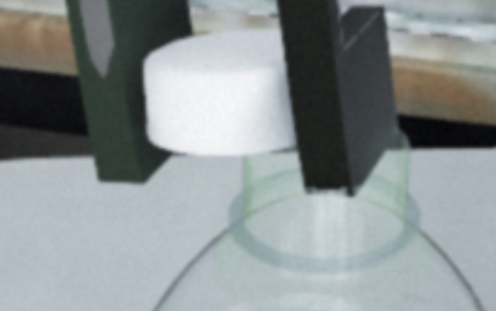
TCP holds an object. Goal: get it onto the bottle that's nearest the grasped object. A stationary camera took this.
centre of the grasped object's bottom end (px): (244, 125)
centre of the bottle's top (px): (325, 211)
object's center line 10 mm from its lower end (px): (239, 58)
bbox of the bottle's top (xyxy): [228, 164, 418, 265]
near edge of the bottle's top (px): (327, 266)
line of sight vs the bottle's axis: 57.8°
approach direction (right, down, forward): [-0.07, 0.90, 0.43]
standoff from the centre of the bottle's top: 11.9 mm
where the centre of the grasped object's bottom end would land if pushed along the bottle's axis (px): (244, 195)
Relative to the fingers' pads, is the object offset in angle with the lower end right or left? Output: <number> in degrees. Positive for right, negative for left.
-0.4
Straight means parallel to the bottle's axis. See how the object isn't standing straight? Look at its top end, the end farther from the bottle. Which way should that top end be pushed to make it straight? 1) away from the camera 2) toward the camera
2
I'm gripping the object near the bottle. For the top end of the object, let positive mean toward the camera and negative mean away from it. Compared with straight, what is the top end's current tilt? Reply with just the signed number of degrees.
-11.6
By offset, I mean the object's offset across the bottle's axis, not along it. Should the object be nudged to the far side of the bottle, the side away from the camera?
No
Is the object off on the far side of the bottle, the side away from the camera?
Yes
